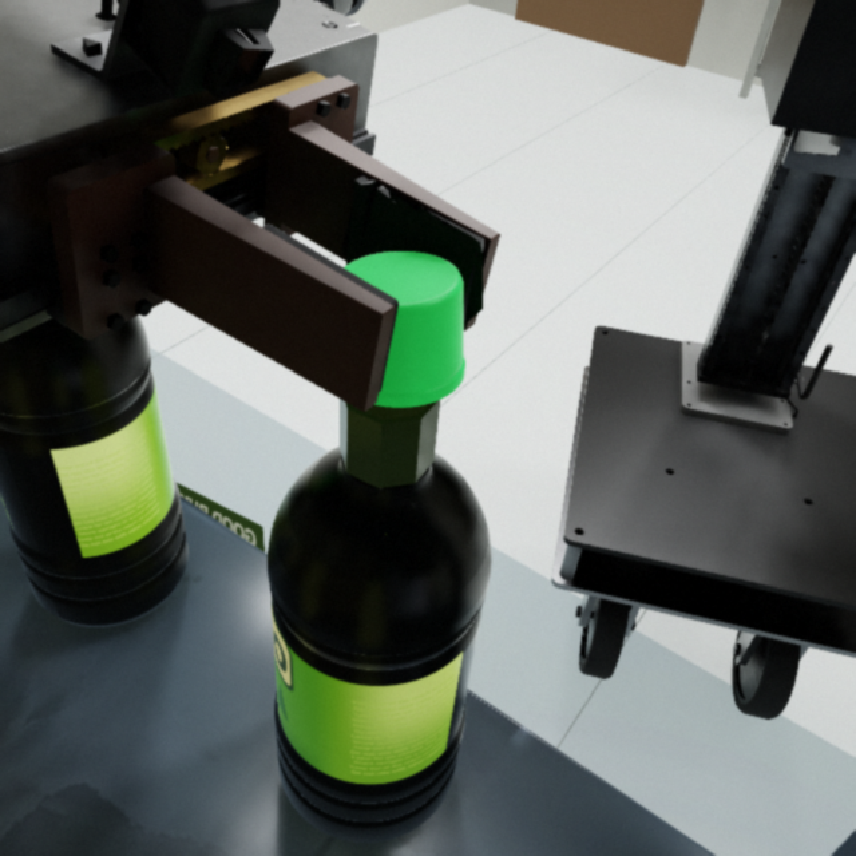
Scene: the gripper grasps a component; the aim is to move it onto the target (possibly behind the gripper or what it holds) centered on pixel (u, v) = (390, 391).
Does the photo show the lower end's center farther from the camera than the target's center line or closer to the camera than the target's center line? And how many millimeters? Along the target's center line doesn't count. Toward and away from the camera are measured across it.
1 mm closer
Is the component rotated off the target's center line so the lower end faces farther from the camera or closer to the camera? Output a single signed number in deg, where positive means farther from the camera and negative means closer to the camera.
-5
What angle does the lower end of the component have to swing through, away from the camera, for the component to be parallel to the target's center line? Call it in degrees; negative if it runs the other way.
+5
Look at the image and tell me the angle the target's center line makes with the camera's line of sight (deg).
51
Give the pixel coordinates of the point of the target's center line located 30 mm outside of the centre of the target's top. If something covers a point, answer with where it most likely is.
(397, 286)
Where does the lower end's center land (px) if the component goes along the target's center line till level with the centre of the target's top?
(400, 393)
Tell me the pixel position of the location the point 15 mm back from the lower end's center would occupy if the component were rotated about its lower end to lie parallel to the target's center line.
(405, 319)
